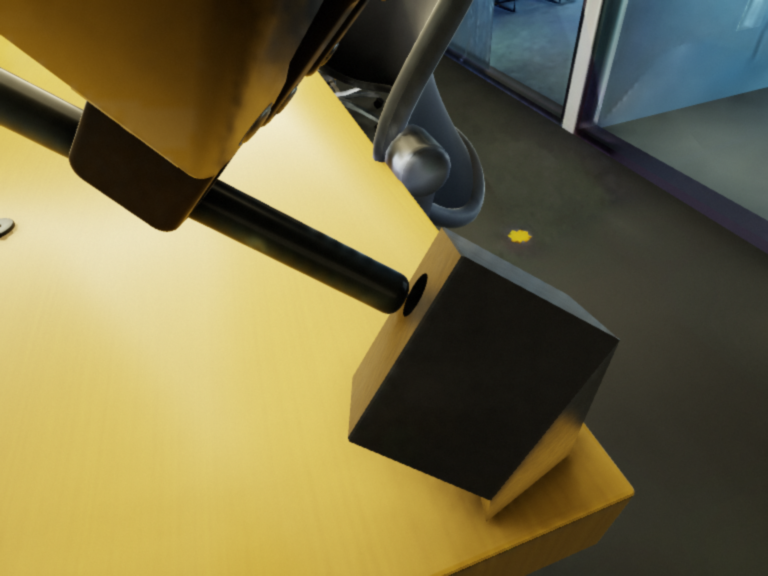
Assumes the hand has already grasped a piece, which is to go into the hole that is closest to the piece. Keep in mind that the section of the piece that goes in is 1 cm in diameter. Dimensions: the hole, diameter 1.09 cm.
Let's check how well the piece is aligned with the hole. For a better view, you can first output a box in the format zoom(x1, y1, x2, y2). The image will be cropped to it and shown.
zoom(260, 170, 450, 360)
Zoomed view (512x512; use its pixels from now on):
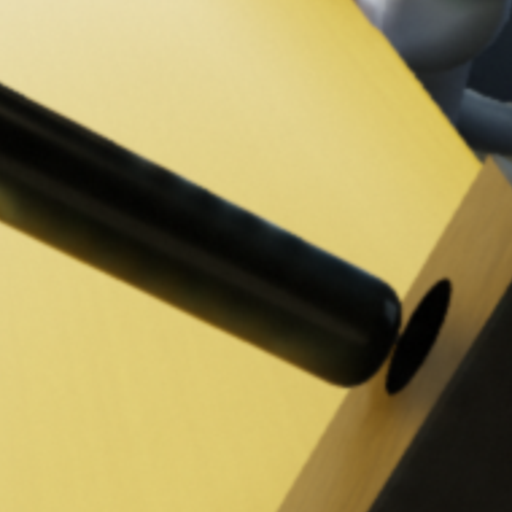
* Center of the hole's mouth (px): [417, 336]
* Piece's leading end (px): [386, 346]
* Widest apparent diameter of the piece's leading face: 107 px
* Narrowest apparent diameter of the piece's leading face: 26 px
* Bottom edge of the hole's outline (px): [388, 394]
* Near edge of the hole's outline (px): [434, 343]
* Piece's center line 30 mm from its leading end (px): [64, 185]
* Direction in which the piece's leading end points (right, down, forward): [0.88, 0.44, 0.20]
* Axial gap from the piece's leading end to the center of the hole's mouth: 1.4 mm
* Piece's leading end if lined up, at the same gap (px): [403, 329]
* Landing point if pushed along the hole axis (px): [400, 354]

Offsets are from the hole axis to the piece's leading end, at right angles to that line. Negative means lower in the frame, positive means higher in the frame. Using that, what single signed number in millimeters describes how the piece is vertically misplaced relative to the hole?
-2.0 mm

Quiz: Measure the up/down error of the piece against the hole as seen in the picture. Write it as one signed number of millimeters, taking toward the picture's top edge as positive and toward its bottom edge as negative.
-2.0 mm

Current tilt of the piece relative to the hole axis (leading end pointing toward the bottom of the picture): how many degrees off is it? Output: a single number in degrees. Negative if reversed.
0

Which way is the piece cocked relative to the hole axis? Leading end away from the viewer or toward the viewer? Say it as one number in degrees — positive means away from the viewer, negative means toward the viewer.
0

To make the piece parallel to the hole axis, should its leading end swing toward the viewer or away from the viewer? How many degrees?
0°

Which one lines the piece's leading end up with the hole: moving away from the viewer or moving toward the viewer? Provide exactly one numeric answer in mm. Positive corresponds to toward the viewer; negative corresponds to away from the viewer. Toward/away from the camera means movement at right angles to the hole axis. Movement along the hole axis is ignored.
2.6
